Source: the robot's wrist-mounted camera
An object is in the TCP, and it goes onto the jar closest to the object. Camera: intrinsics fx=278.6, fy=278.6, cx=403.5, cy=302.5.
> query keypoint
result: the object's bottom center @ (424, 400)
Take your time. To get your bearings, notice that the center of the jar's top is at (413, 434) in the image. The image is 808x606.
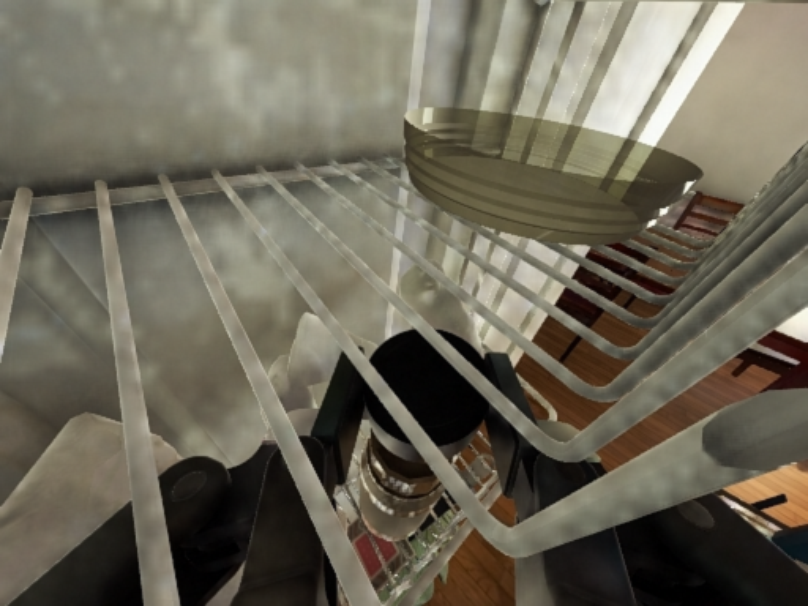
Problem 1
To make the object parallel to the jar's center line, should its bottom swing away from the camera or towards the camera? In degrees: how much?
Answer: Towards, 7°
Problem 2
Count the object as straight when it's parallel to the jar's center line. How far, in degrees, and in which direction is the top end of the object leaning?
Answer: 5° to the left
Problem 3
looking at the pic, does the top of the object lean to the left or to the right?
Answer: left
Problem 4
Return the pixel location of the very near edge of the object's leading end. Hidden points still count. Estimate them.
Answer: (407, 461)
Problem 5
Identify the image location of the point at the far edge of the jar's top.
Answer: (423, 397)
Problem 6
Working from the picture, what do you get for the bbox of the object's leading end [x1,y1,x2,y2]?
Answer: [367, 353, 481, 463]
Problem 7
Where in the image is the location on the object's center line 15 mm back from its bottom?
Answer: (425, 382)
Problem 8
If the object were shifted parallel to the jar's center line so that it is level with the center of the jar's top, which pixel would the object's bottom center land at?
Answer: (415, 431)
